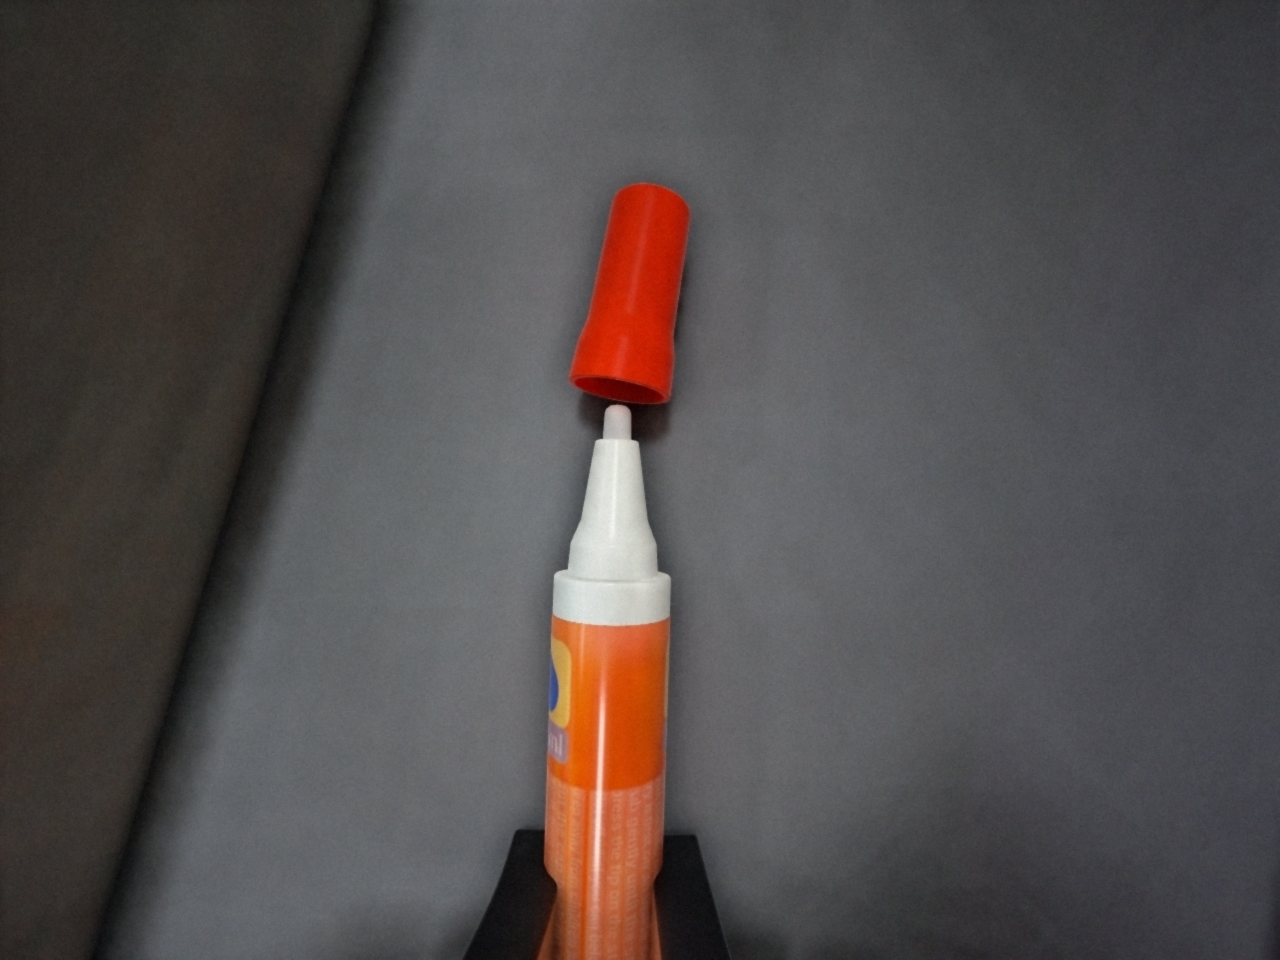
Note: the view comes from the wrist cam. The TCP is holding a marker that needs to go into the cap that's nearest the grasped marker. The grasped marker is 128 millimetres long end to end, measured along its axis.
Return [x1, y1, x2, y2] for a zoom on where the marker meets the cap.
[460, 310, 760, 610]
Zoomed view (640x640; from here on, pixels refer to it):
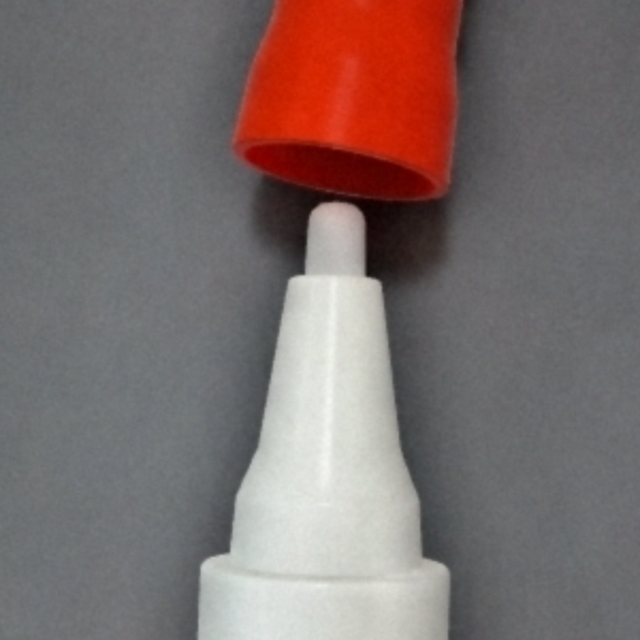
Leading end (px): [337, 204]
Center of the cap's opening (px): [339, 172]
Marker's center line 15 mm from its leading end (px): [330, 432]
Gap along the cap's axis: 2.2 mm
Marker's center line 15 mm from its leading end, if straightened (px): [297, 429]
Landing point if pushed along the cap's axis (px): [343, 172]
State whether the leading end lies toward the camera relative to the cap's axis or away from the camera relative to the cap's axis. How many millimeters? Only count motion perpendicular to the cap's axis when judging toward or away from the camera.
0.2 mm toward
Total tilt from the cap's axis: 8°
